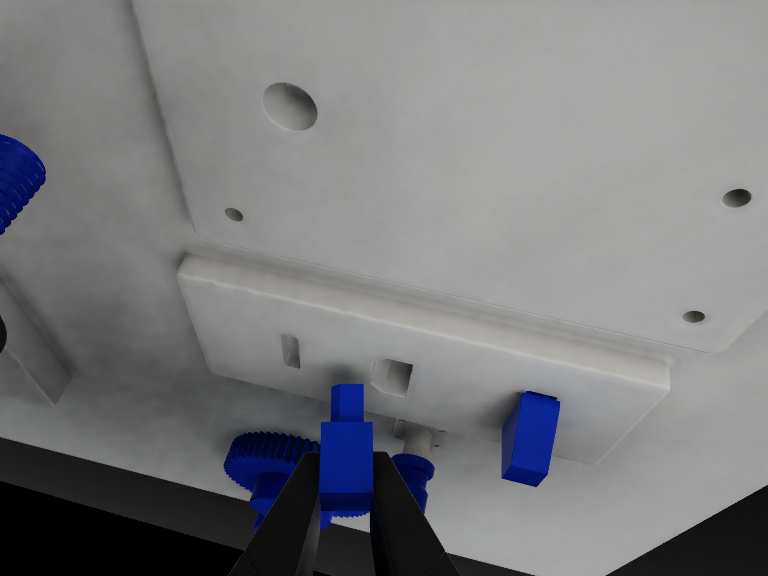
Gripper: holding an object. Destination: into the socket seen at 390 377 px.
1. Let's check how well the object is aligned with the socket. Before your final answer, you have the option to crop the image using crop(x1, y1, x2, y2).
crop(260, 270, 520, 530)
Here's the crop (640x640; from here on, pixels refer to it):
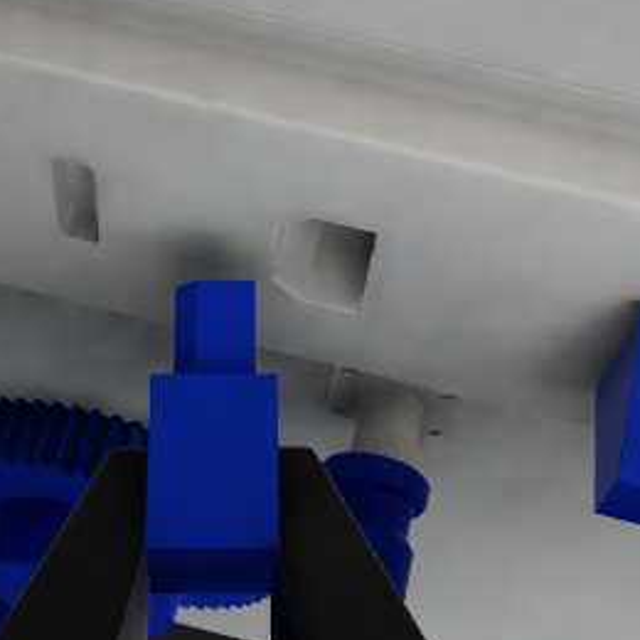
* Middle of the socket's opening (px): (320, 265)
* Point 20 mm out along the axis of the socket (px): (276, 441)
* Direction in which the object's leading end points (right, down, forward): [-0.02, -0.86, 0.51]
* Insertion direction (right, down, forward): [0.22, -0.78, 0.58]
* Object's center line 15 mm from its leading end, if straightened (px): (175, 444)
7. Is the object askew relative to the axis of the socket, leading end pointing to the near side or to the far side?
Near side
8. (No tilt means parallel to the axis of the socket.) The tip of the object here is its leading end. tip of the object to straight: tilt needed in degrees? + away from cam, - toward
+4.5°
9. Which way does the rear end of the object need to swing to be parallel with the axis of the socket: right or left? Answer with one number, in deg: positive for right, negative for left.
-14.4
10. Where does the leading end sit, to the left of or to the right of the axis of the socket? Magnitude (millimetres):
Left, 9.5 mm
